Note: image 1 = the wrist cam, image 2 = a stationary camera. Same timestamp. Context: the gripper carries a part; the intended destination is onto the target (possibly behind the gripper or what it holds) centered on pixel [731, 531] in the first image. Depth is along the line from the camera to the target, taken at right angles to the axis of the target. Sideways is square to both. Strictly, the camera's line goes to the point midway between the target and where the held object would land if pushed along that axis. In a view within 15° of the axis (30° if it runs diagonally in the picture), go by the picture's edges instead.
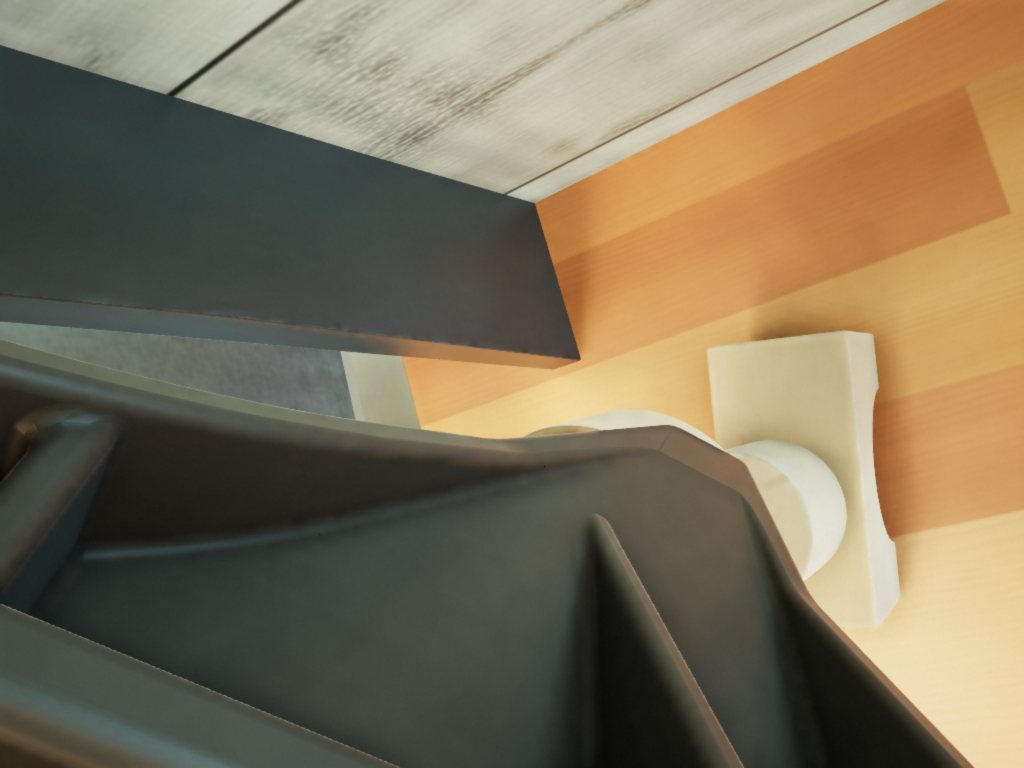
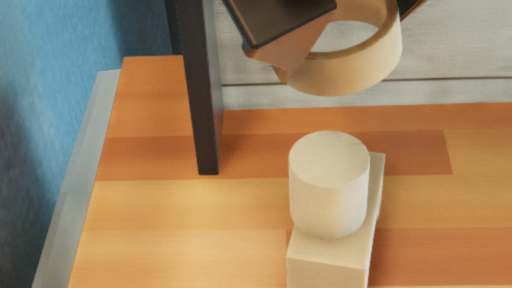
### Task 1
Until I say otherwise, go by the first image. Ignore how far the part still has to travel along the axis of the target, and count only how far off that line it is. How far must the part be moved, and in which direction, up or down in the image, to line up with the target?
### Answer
3 mm down
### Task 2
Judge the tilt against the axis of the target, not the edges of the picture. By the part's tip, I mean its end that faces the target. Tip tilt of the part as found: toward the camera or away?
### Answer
As found, the tip is tilted 9° toward the camera.
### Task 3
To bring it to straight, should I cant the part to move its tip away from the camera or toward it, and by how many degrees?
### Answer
Tip away from the camera, 9°
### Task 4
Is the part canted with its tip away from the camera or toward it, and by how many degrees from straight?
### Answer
Tip toward the camera, 9°
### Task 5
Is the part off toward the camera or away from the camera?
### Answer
toward the camera
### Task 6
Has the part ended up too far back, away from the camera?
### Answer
No
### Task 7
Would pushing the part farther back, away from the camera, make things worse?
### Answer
No
